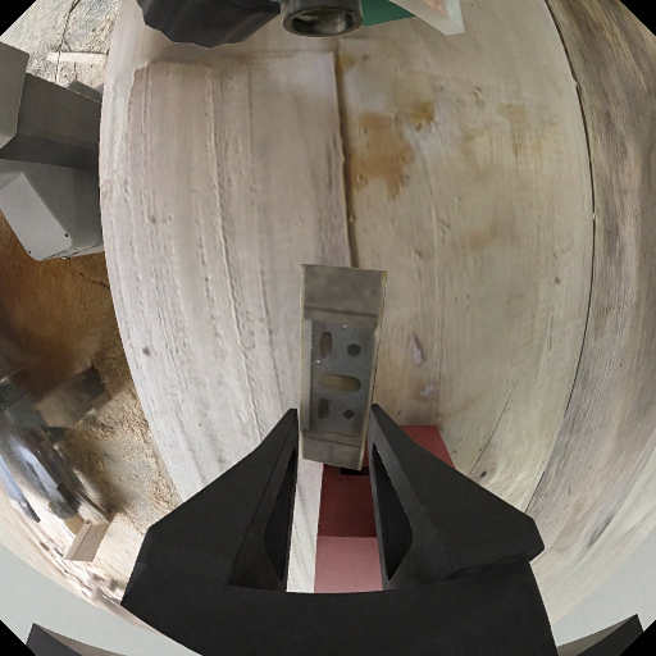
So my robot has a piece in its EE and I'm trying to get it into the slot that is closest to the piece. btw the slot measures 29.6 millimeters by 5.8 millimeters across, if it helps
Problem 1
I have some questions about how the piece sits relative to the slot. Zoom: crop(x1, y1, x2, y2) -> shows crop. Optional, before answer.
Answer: crop(210, 250, 550, 590)
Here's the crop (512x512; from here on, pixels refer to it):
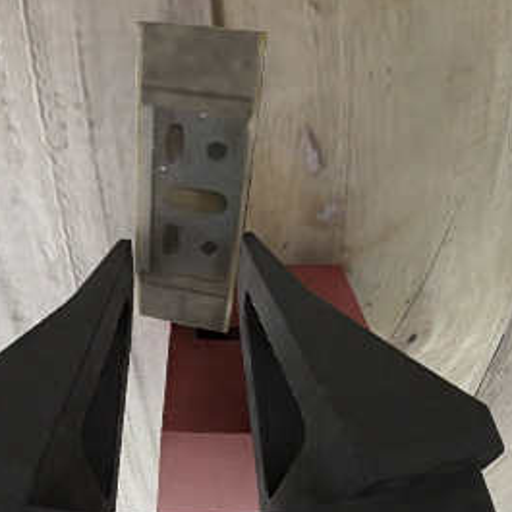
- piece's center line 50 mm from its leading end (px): [192, 166]
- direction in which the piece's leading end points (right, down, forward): [-0.05, 0.93, 0.36]
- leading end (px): [181, 320]
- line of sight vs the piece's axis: 44 degrees
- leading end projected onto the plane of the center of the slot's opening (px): [181, 324]
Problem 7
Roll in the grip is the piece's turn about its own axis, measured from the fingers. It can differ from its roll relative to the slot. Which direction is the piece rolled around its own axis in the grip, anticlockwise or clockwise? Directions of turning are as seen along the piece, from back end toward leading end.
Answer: clockwise
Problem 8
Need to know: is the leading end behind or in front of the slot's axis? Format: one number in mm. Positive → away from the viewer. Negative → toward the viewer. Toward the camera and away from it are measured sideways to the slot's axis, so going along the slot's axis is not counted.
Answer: +1
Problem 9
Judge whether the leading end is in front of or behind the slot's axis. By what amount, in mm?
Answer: behind, 1 mm
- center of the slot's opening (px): [248, 333]
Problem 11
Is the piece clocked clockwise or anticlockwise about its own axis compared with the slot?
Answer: clockwise
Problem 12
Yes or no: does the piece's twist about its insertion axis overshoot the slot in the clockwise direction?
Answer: Yes
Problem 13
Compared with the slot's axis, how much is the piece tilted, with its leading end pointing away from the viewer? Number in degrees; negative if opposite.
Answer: +4
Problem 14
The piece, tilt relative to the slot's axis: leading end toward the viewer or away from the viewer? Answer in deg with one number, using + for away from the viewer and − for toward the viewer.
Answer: +4
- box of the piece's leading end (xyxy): [135, 307, 229, 333]
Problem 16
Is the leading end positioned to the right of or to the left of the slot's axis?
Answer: left
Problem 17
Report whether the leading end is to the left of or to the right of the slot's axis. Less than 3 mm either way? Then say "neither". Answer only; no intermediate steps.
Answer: left
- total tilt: 4 degrees
